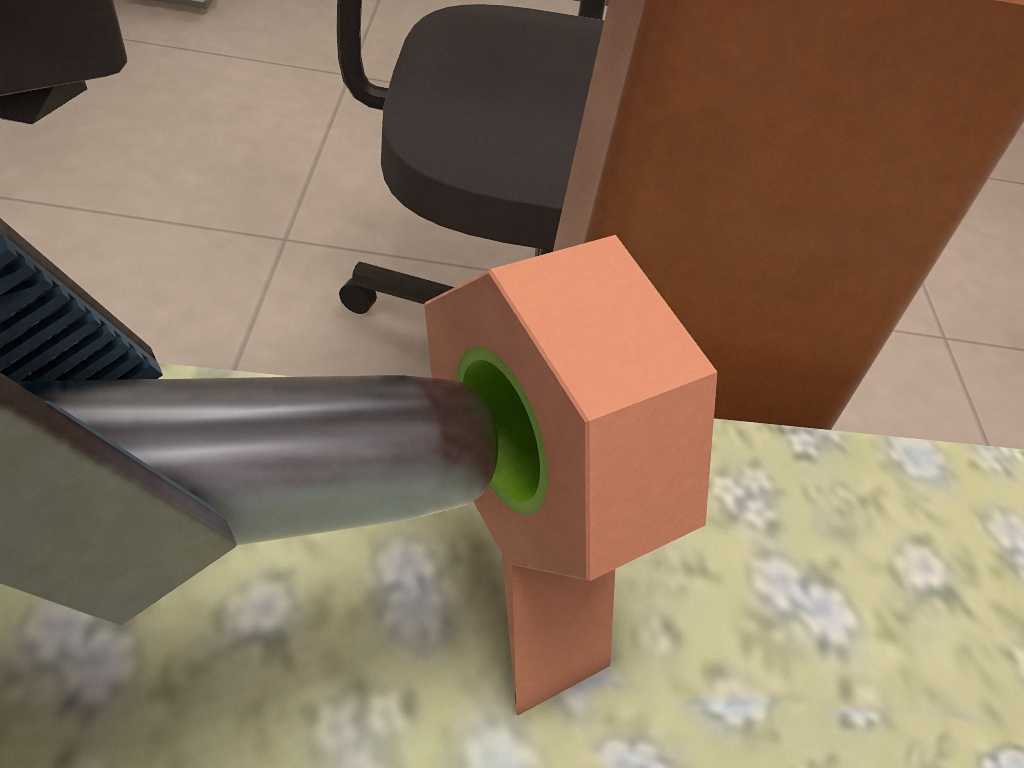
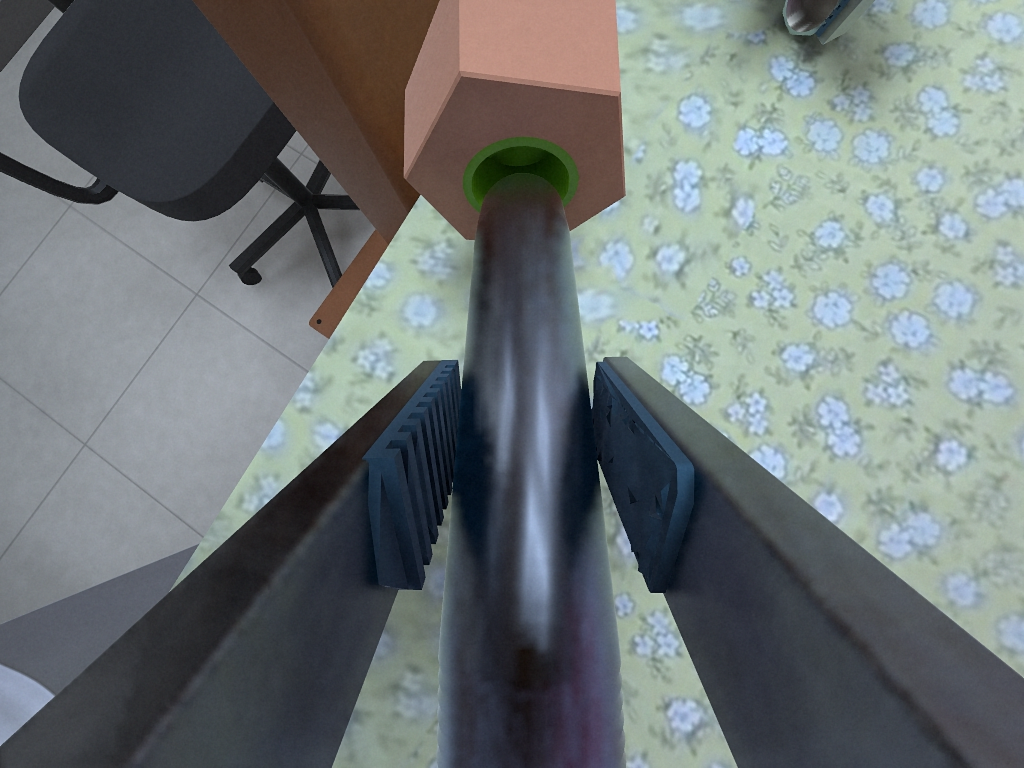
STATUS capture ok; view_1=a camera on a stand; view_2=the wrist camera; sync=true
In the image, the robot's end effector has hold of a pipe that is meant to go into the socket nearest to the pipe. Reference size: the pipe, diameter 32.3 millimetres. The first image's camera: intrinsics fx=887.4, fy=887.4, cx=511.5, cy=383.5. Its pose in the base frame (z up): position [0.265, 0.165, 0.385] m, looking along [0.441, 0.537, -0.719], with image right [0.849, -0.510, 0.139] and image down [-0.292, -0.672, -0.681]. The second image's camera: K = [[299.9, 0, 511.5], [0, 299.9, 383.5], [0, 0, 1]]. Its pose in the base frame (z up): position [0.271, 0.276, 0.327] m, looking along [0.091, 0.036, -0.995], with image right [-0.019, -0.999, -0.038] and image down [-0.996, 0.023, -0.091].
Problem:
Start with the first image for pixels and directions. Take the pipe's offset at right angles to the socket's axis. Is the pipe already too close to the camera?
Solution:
Yes

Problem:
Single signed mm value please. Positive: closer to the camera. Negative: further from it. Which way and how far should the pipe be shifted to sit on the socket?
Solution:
-1.7

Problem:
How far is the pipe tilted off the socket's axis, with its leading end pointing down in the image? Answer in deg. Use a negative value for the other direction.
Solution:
+12

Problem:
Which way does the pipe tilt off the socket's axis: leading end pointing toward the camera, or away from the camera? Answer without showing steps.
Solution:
Away

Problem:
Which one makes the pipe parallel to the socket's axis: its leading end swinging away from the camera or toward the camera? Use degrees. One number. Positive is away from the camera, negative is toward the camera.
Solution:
-17
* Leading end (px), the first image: [459, 442]
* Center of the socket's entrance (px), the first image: [498, 431]
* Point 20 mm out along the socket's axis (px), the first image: [425, 458]
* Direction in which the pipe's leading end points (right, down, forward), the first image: [0.75, -0.02, 0.67]
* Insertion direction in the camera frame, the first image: [0.85, -0.29, 0.44]
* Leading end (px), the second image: [521, 213]
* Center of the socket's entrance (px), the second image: [520, 188]
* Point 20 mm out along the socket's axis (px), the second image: [521, 239]
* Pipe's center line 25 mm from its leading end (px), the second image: [522, 262]
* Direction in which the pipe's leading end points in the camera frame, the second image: [0.00, -0.90, 0.44]
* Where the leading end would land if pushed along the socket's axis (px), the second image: [521, 184]
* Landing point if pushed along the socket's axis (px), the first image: [500, 427]

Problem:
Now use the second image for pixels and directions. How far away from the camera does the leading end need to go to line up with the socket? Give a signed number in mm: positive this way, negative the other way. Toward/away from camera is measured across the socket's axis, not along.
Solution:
+1.9

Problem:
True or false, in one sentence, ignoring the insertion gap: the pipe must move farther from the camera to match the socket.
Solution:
True, it must move farther from the camera.

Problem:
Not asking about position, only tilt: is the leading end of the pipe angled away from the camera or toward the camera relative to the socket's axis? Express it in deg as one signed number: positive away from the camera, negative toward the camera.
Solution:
+21

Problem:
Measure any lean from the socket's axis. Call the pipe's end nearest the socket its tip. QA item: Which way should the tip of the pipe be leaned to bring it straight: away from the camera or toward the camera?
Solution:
The tip should be leaned 21° toward the camera.
